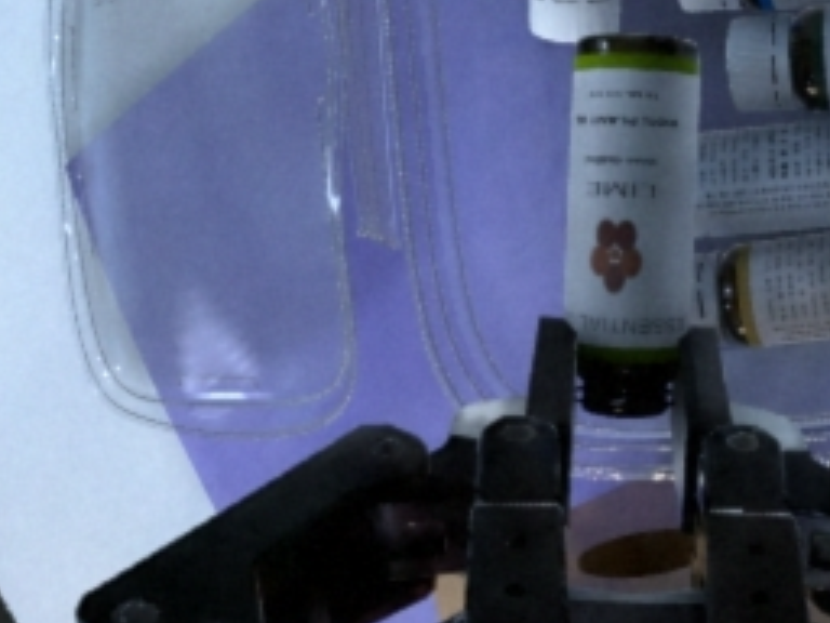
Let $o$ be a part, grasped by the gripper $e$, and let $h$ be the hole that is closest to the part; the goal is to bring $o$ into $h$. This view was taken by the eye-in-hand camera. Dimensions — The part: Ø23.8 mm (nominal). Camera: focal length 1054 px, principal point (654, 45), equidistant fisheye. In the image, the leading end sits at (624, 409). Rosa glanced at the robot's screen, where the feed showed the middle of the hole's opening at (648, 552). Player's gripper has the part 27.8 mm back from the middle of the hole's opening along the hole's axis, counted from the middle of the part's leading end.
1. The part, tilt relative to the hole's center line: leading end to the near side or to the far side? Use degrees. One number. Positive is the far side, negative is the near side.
3
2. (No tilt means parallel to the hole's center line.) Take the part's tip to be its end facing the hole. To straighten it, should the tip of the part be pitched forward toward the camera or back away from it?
The tip should be pitched forward toward the camera.
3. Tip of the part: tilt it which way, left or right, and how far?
11° to the right
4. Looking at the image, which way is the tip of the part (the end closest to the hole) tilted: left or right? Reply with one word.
left
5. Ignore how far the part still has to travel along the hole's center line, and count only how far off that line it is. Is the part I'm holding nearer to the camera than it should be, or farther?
It's farther than it should be.
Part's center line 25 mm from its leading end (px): (628, 279)
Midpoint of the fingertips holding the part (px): (625, 368)
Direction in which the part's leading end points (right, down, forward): [-0.04, 0.99, -0.12]
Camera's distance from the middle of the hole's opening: 20.5 cm
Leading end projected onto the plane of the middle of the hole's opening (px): (647, 545)
